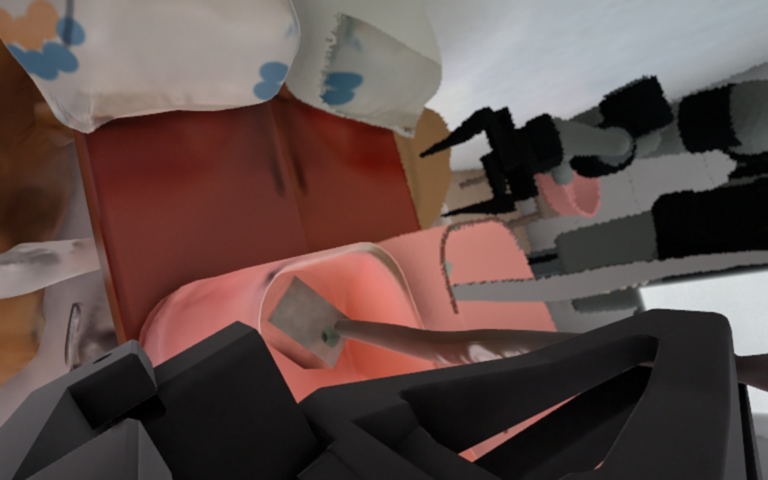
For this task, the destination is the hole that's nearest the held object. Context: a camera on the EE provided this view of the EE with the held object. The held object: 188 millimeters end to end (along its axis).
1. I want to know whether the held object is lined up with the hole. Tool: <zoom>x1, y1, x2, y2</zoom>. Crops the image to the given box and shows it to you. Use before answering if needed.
<zoom>300, 280, 410, 390</zoom>
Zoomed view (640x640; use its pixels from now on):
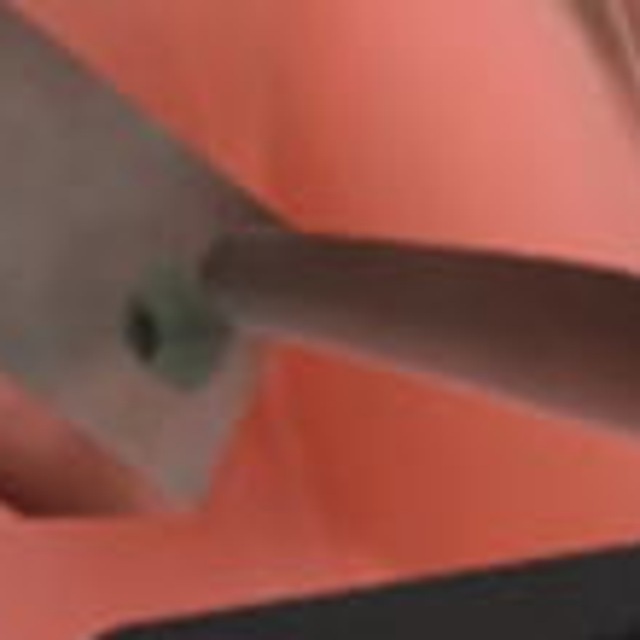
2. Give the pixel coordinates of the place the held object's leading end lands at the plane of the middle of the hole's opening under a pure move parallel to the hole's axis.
(195, 283)
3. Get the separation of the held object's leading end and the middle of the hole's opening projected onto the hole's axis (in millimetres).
6.9 mm
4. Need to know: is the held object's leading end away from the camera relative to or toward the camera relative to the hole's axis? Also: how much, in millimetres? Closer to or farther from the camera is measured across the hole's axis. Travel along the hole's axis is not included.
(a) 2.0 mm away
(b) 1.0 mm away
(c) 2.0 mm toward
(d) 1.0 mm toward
a
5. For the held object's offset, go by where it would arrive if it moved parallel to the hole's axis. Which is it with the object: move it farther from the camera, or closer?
Move it closer to the camera, 2.0 mm.
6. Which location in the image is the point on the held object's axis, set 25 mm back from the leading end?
(394, 304)
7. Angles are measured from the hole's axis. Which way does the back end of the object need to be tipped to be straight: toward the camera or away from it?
The back end needs to be tipped away from the camera.
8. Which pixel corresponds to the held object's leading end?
(242, 276)
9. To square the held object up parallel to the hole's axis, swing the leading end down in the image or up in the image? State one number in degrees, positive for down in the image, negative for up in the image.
8
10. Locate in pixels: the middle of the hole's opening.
(179, 325)
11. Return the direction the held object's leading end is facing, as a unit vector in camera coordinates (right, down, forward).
[-0.52, 0.09, 0.85]
